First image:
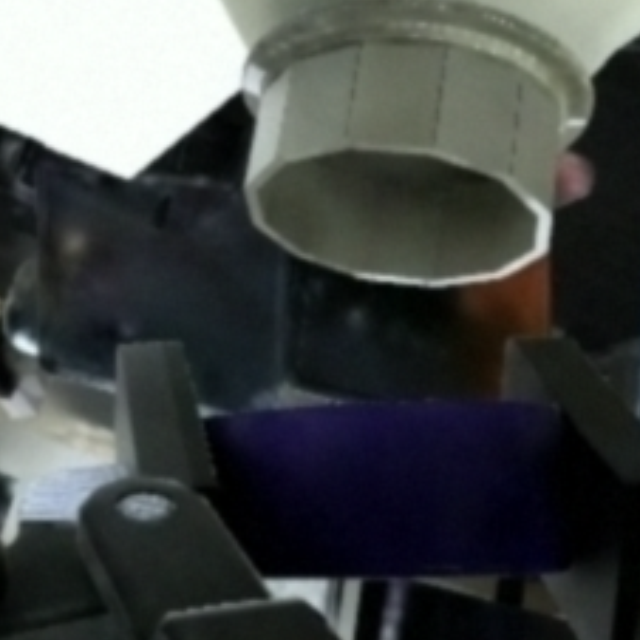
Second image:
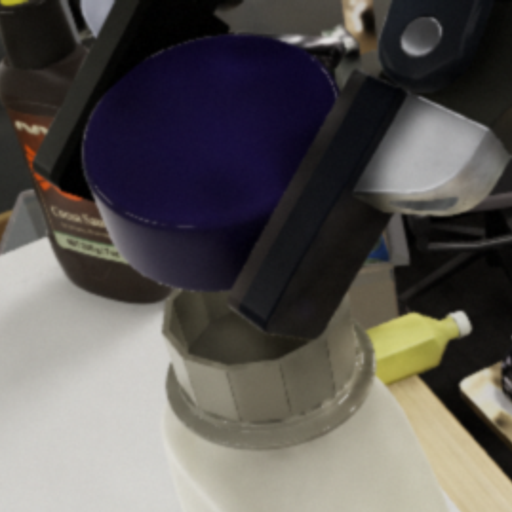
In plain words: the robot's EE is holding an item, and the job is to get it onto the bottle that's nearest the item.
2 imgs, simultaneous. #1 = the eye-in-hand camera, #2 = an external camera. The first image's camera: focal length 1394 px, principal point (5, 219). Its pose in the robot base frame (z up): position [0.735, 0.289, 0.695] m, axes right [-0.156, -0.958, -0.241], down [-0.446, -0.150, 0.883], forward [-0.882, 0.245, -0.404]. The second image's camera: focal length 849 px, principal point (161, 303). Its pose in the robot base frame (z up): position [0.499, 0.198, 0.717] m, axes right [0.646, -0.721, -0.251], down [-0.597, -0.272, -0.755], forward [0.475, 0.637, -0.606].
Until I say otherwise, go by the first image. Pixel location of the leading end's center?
(361, 415)
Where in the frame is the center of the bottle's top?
(394, 220)
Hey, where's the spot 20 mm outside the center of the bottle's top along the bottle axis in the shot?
(371, 379)
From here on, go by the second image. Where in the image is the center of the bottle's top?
(253, 303)
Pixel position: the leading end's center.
(224, 192)
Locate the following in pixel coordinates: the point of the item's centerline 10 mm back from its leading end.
(213, 153)
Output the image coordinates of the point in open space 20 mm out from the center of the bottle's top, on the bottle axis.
(231, 215)
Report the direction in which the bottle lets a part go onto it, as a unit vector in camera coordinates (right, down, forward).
[0.25, 0.75, 0.61]
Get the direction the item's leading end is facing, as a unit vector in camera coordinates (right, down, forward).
[0.24, 0.52, 0.82]
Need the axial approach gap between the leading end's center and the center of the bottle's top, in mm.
24.4
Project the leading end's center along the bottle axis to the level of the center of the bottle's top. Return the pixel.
(252, 302)
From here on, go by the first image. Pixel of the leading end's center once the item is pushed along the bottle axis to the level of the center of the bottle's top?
(390, 219)
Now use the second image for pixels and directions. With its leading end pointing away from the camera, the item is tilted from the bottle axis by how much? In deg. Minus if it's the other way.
18.4
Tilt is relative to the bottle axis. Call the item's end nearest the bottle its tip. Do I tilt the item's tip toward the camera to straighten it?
Yes.
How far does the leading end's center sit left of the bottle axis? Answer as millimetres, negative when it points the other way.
0.2
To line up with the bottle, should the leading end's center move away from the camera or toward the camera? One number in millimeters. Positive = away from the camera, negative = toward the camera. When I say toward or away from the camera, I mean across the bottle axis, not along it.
-0.4
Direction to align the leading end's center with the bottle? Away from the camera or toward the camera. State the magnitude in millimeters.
0.4 mm toward
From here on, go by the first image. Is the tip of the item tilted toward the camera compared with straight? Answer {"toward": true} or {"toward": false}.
{"toward": true}
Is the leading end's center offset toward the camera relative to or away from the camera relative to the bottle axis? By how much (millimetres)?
0.1 mm toward
